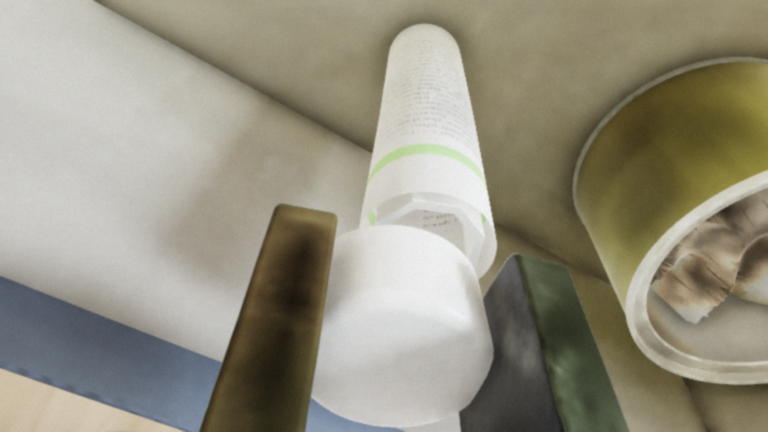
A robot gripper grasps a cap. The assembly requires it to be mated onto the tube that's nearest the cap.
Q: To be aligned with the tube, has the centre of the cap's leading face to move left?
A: no
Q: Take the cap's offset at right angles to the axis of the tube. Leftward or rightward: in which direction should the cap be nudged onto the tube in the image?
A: Rightward
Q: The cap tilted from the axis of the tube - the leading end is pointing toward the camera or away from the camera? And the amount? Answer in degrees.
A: away, 3.7 deg
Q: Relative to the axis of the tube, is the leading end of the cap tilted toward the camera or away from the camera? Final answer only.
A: away
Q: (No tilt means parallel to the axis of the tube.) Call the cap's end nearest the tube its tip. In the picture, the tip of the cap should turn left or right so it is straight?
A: right
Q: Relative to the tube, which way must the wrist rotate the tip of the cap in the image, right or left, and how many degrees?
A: Right, 2.8 degrees
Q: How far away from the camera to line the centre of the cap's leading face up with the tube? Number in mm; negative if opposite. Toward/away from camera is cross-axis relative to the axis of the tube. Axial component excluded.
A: +3.6
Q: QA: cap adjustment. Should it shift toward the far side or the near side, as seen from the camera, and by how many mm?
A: Far side, 3.6 mm
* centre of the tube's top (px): (426, 247)
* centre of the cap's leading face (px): (392, 293)
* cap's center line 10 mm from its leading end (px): (392, 347)
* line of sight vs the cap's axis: 42.2 deg
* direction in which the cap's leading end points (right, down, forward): [0.01, -0.55, 0.84]
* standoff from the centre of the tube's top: 14.3 mm
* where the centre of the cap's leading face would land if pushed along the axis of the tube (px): (396, 230)
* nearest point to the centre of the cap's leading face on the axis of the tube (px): (427, 311)
